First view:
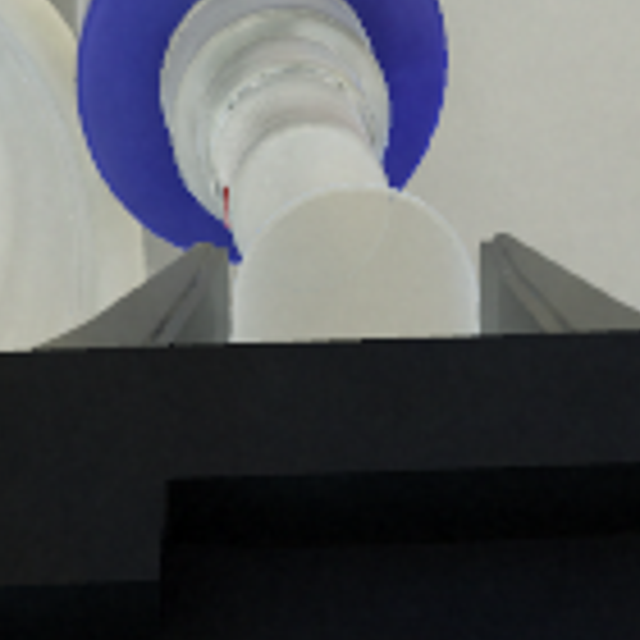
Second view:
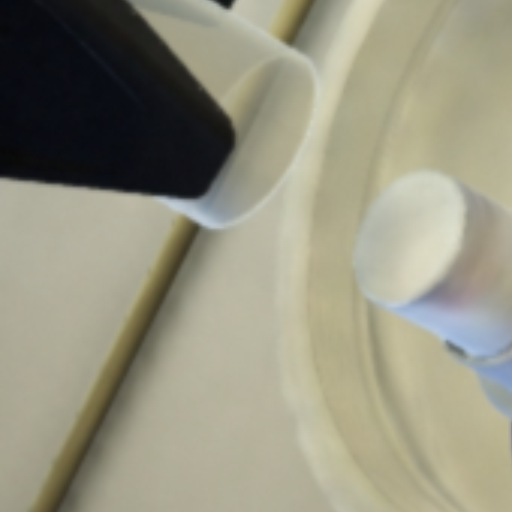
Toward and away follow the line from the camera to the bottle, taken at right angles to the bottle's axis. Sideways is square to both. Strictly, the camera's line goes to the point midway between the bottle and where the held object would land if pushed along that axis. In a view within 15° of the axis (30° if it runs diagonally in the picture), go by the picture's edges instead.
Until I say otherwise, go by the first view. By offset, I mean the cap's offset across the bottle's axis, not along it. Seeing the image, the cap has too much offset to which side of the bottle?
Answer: The right

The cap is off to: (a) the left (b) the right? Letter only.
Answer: b

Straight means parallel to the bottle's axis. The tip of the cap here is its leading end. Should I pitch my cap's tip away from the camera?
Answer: Yes.

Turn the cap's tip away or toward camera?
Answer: away

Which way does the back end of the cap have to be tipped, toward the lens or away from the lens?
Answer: Toward the lens

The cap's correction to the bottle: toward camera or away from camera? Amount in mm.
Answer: Away from camera, 2 mm.

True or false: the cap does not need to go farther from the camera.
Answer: False

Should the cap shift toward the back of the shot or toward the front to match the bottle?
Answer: Toward the back

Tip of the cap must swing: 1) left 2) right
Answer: 1

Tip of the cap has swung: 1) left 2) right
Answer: 2

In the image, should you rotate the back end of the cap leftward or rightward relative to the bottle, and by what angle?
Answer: Rightward, 10.3°
